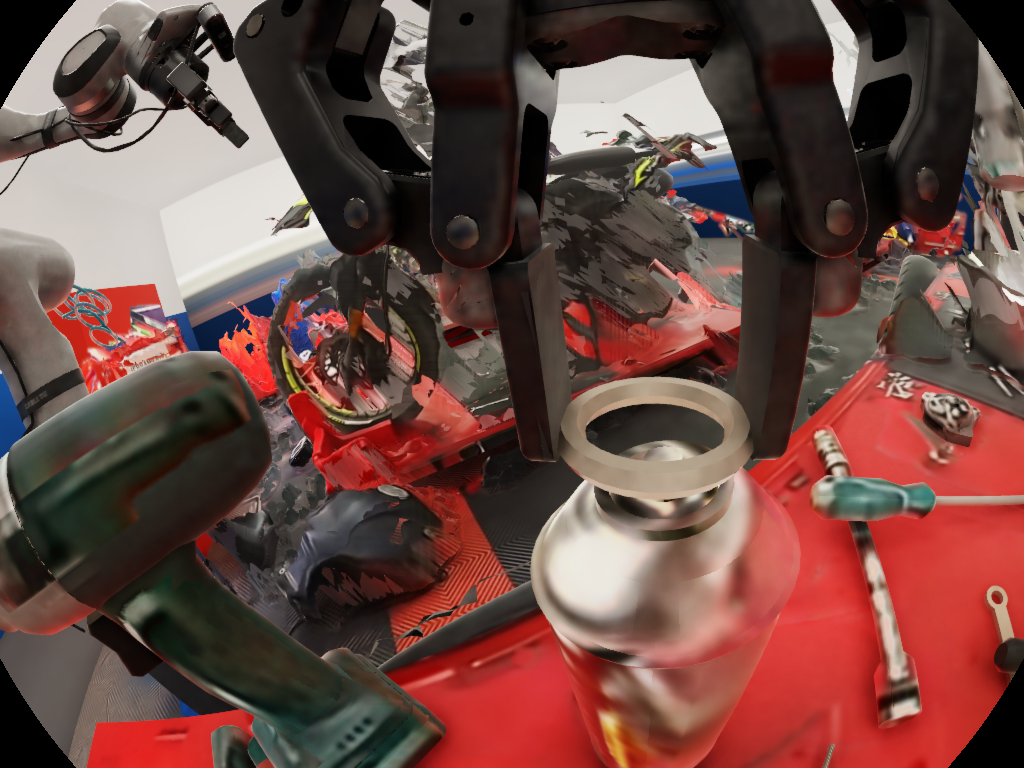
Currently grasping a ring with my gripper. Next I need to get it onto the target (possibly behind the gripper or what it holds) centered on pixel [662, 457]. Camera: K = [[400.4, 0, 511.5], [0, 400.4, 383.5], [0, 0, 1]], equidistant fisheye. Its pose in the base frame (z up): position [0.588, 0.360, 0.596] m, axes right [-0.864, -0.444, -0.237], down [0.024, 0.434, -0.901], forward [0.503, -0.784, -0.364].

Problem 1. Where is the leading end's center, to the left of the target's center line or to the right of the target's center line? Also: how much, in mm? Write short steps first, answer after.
Leading end at (654, 438), target at (662, 457)
Gap along the axis ≈ 2.7 mm
Pushed straight on, it lands at (655, 449)
Its miss has a component of 6.8 px left
Scale that way ≈ 4.8 px/mm
Offset = 6.8 / 4.8 = 1.4 mm
Answer: Left, 1.4 mm

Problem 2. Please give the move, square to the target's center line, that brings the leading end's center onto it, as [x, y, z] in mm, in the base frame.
[-2.0, 2.7, 0.0]

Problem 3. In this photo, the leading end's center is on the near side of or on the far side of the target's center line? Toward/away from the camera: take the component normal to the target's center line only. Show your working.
Leading end at (654, 438), target at (662, 457)
Gap along the axis ≈ 2.7 mm
Pushed straight on, it lands at (655, 449)
Its miss has a component of 8.5 px to the far side
Scale that way ≈ 2.78 px/mm
Offset = 8.5 / 2.78 = 3.1 mm
Answer: Far side

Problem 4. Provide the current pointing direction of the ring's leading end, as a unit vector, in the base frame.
[0.10, 0.03, -0.99]

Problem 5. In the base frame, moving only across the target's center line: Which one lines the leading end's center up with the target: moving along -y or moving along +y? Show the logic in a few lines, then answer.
Move right ≈ 1.4 mm, along [-0.98, -0.19, 0.00]
Move to the far side ≈ -3.0 mm, along [0.19, -0.98, 0.00]
y: 1.4 × -0.19 + -3.0 × -0.98 = 2.7 mm
Answer: +y

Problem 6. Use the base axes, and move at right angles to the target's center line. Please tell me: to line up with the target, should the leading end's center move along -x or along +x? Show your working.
Move right ≈ 1.4 mm, along [-0.98, -0.19, 0.00]
Move to the far side ≈ -3.0 mm, along [0.19, -0.98, 0.00]
x: 1.4 × -0.98 + -3.0 × 0.19 = -1.9 mm
Answer: -x

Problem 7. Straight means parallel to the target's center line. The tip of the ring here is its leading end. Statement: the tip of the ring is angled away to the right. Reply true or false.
false

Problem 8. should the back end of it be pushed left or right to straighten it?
left

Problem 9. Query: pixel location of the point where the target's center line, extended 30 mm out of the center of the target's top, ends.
(648, 311)

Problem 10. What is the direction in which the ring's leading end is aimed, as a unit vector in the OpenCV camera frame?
[0.14, 0.91, 0.39]

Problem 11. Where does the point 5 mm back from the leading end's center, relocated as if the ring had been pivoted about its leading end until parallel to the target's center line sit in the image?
(653, 417)
